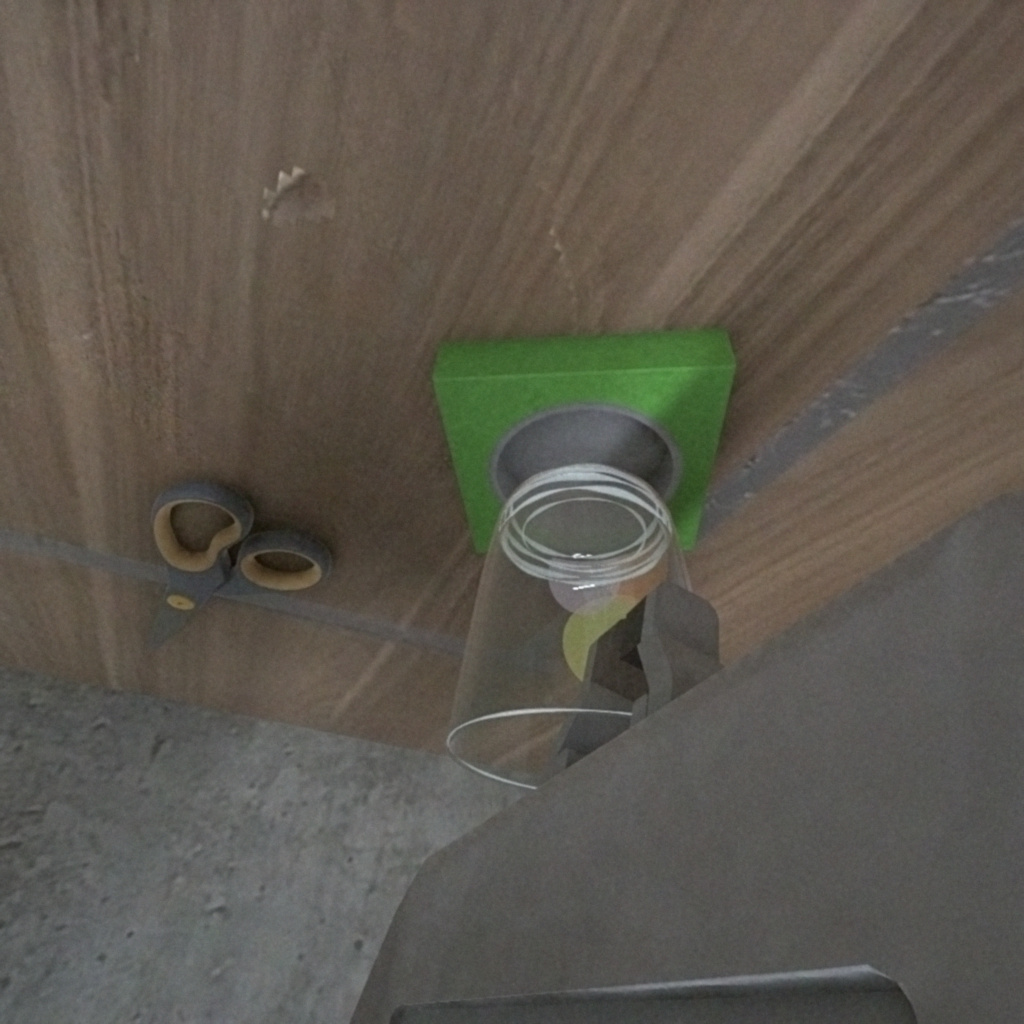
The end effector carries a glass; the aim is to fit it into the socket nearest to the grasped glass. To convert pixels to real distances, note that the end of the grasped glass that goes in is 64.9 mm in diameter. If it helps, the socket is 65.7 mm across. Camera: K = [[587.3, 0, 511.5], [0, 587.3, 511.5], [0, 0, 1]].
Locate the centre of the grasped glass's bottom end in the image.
(583, 511)
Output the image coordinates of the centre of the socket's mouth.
(583, 476)
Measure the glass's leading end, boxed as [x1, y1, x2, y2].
[510, 460, 659, 553]
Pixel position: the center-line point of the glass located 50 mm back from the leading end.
(583, 632)
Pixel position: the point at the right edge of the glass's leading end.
(660, 511)
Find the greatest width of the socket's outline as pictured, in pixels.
177 px
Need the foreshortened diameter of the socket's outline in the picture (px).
120 px
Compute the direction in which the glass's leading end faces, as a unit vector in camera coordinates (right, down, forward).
[0.08, -0.78, 0.62]
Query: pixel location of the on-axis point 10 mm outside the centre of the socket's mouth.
(584, 496)
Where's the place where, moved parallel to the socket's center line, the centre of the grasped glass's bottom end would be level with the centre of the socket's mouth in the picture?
(583, 491)
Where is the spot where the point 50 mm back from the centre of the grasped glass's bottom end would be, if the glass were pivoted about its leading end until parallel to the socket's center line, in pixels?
(586, 632)
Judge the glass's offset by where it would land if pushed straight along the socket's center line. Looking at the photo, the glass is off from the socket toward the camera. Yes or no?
No
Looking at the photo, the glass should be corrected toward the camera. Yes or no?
Yes
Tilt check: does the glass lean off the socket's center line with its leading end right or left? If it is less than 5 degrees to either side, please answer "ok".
ok
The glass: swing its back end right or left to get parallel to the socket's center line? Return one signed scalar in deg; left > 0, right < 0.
-1
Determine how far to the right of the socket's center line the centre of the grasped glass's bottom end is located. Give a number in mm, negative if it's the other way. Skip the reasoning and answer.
-0.3
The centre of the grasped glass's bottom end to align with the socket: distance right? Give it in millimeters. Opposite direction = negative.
0.3
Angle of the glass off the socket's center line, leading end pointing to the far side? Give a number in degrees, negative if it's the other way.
0
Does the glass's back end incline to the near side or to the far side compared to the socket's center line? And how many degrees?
0 degrees
